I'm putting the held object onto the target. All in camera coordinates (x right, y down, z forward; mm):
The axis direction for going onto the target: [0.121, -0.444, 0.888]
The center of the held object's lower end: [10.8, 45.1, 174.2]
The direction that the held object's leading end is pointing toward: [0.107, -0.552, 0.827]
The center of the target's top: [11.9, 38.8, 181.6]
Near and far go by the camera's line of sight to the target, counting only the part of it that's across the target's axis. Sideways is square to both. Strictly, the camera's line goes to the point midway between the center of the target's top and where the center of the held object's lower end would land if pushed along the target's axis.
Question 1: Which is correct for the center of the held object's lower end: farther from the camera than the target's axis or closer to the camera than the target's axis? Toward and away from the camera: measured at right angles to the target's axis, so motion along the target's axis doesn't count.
Farther

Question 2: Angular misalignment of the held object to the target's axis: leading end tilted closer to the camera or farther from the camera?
Closer

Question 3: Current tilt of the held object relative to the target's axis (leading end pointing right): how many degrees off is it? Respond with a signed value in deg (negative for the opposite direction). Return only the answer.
-1
